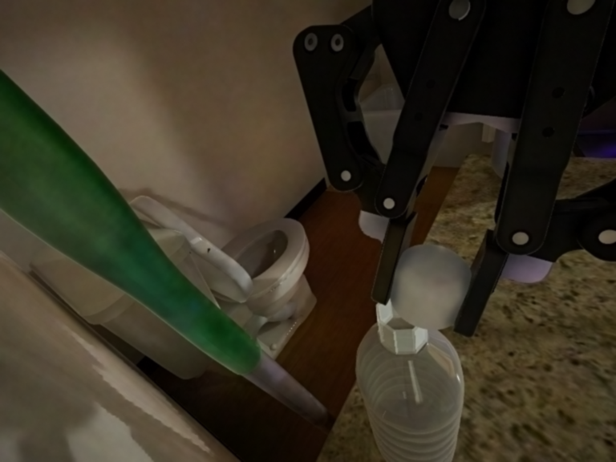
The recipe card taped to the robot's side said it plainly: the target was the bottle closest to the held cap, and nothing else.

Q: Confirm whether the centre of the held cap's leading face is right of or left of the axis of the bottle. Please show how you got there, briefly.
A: Bottom at [424, 300], bottle at [400, 311]
Gap along the axis ≈ 9.5 mm
Pushed straight on, it lands at [424, 313]
Its miss has a component of 24.0 px right
Scale that way ≈ 2.33 px/mm
Offset = 24.0 / 2.33 = 10.3 mm
Answer: right
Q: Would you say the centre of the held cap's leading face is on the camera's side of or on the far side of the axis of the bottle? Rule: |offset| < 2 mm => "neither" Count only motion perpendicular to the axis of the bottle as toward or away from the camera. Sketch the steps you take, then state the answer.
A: Bottom at [424, 300], bottle at [400, 311]
Gap along the axis ≈ 9.5 mm
Pushed straight on, it lands at [424, 313]
Its miss has a component of 1.6 px towards the camera
Scale that way ≈ 1.85 px/mm
Offset = 1.6 / 1.85 = 0.9 mm
Answer: neither
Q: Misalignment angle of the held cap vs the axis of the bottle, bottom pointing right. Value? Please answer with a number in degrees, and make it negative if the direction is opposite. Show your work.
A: Bottom at [424, 300]
20 mm back along its center line: [433, 268]
If it were straight, that would be at [423, 267]
The difference has a component of 10.3 px right
At about 2.78 px/mm, that's 10.3 / 2.78 = 3.7 mm
Its top leans asin(3.7 / 20) = 11° that way, so its bottom points left
Answer: -11
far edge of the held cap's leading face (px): [421, 274]
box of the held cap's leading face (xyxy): [389, 274, 460, 330]
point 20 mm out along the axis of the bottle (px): [397, 282]
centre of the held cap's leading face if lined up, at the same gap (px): [399, 298]
